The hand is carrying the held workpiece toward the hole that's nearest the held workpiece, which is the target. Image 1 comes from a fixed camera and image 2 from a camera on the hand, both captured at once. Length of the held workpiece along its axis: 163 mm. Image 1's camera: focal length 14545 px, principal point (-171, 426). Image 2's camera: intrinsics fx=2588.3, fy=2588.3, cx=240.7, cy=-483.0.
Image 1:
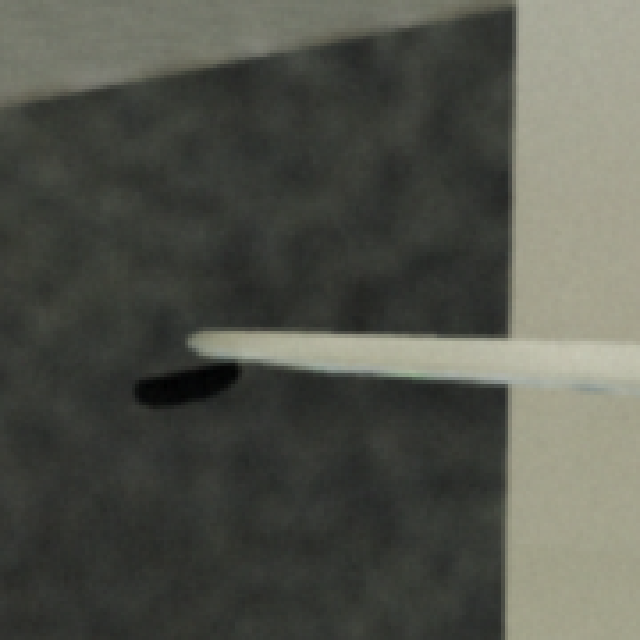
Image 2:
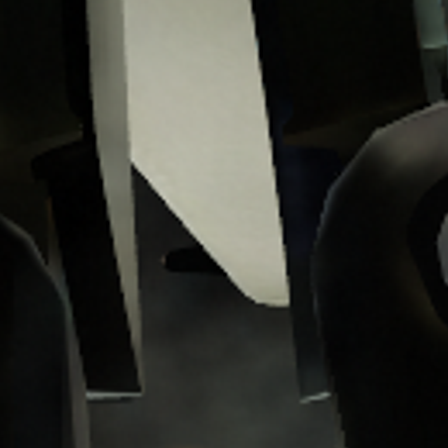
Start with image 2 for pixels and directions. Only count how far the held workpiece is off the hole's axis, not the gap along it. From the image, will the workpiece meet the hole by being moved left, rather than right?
Yes

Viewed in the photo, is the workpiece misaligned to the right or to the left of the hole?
Right

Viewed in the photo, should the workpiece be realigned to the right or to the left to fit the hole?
Left

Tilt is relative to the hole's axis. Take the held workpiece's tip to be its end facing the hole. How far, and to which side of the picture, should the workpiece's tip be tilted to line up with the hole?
10° to the left

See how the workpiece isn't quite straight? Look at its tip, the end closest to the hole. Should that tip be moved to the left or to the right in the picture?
Left

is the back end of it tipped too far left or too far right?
left

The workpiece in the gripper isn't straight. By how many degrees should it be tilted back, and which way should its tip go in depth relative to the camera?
4°, tip toward the camera

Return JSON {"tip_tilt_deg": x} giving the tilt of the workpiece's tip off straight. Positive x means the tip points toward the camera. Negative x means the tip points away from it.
{"tip_tilt_deg": -4}

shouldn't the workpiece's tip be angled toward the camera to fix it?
yes

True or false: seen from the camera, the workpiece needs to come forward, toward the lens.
False

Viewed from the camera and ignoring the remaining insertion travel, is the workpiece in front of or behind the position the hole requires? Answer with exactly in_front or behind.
in_front

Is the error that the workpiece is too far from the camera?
No
